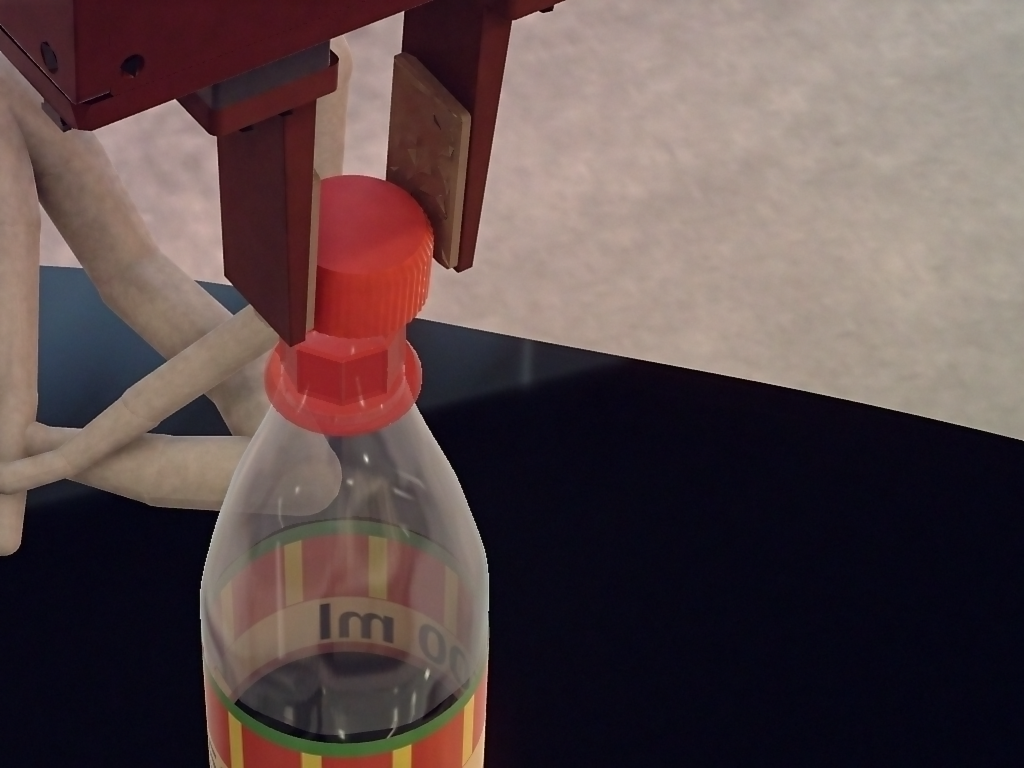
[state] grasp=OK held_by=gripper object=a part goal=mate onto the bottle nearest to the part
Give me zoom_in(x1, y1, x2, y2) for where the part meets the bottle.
zoom_in(210, 180, 470, 440)
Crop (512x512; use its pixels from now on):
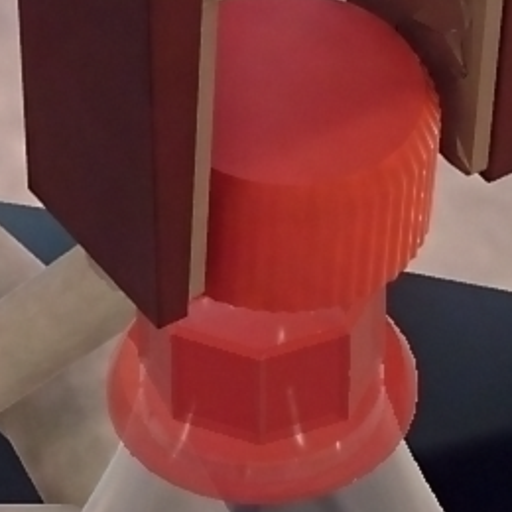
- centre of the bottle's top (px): [260, 271]
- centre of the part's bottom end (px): [279, 201]
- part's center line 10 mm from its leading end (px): [283, 129]
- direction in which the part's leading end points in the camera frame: [-0.08, 0.68, 0.73]
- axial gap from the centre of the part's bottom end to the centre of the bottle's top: 12.0 mm
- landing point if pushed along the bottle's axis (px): [279, 287]
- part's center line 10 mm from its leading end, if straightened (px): [278, 127]

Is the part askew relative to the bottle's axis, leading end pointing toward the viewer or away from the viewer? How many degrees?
1° away

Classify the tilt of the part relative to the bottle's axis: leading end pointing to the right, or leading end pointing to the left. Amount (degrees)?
3° left

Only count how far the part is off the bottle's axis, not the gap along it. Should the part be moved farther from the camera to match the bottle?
Yes

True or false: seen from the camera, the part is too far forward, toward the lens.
True
